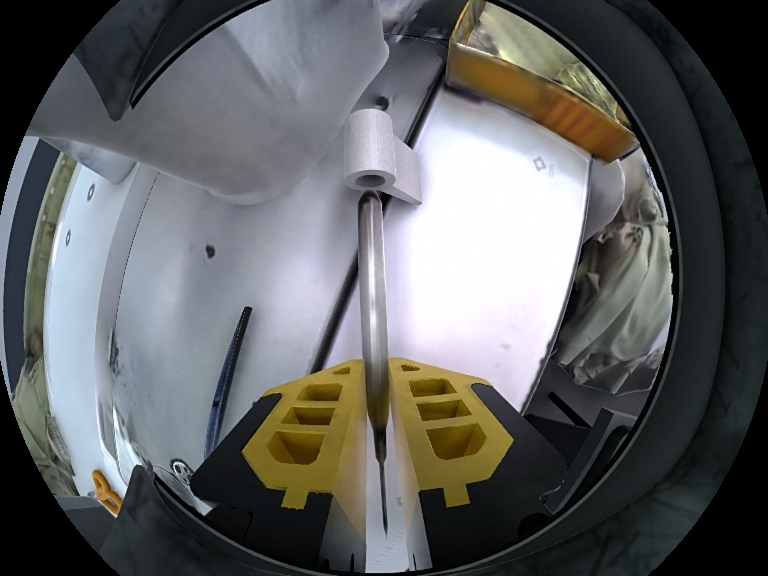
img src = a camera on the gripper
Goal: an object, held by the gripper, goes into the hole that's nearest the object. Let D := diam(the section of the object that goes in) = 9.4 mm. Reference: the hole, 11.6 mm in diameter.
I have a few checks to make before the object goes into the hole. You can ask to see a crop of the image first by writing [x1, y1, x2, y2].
[320, 150, 470, 300]
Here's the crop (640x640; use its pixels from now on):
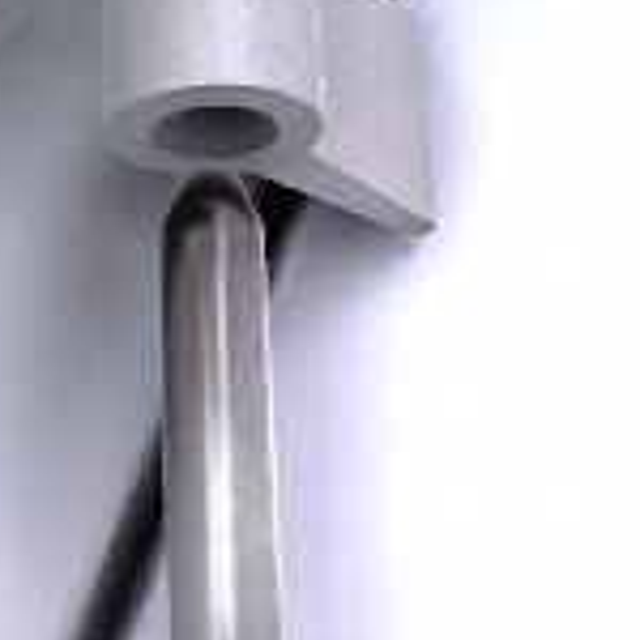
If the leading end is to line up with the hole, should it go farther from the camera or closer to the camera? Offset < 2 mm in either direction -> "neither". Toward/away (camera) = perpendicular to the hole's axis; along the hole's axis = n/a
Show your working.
Leading end at (209, 184), hole at (214, 133)
Gap along the axis ≈ 3.2 mm
Pushed straight in, it lands at (208, 152)
Its miss has a component of 19.0 px farther from the camera
Scale that way ≈ 4.5 px/mm
Offset = 19.0 / 4.5 = 4.2 mm
=> Closer
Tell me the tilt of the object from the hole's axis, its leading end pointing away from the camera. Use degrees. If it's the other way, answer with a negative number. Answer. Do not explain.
5
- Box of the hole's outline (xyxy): [150, 105, 279, 159]
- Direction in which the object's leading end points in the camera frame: [-0.05, -0.99, 0.12]
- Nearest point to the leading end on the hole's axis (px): (216, 165)
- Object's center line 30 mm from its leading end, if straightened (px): (221, 504)
